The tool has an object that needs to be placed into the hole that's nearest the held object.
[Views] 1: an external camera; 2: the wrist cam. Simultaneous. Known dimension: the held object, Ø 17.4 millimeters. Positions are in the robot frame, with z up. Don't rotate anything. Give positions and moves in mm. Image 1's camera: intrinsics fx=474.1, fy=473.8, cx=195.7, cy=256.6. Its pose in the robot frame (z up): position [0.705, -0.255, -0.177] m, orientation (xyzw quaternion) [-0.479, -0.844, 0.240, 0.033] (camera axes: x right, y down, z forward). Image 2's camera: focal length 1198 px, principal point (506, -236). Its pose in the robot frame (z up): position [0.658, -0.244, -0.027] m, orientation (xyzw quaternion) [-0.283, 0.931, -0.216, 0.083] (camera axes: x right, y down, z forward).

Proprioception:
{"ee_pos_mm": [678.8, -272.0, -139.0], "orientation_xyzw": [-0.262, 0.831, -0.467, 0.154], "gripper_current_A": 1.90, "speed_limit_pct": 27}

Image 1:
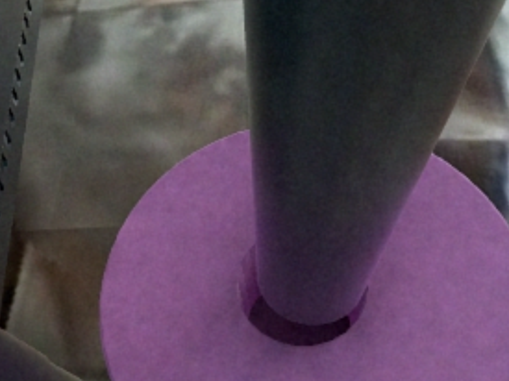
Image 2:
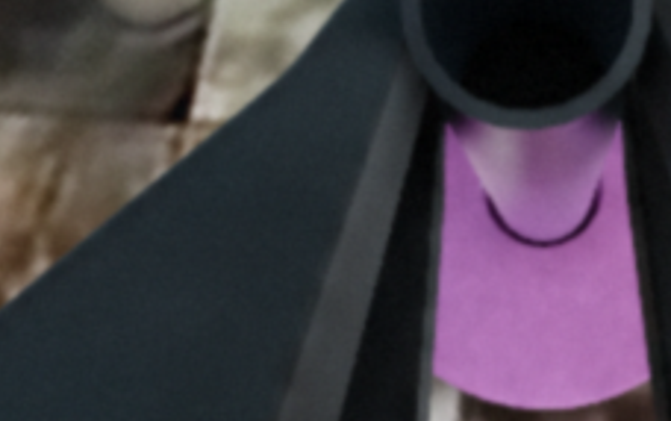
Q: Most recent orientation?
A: [-0.262, 0.831, -0.467, 0.154]
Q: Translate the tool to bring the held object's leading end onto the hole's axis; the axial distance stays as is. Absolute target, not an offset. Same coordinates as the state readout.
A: [679.8, -273.2, -139.0]
